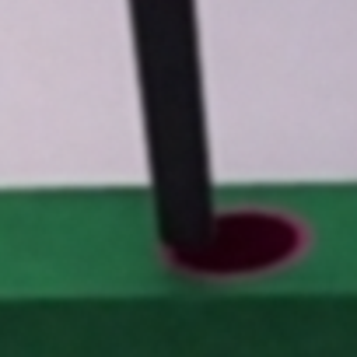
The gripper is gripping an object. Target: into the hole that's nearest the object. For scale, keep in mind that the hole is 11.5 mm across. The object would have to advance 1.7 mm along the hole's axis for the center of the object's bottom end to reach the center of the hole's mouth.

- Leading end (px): (187, 242)
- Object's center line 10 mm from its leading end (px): (177, 144)
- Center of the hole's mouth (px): (235, 242)
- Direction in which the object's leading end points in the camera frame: [0.11, 0.88, 0.46]
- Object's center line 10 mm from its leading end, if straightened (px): (177, 143)
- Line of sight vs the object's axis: 62°
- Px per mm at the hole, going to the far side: 5.0
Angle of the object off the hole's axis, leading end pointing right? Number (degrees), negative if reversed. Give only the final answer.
0
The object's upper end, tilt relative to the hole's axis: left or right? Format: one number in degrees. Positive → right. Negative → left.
0
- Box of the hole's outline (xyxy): [171, 213, 299, 272]
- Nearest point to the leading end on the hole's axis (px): (233, 225)
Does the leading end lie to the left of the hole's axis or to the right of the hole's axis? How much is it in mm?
4.2 mm left
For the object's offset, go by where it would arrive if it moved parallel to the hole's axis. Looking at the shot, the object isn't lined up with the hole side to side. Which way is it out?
Left
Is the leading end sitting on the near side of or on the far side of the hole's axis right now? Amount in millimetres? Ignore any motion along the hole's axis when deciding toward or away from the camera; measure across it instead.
2.4 mm to the near side
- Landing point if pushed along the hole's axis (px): (189, 259)
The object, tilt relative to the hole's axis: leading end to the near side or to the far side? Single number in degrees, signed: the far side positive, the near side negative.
1
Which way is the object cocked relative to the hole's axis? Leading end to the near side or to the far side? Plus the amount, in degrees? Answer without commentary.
1° to the far side
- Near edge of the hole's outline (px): (238, 272)
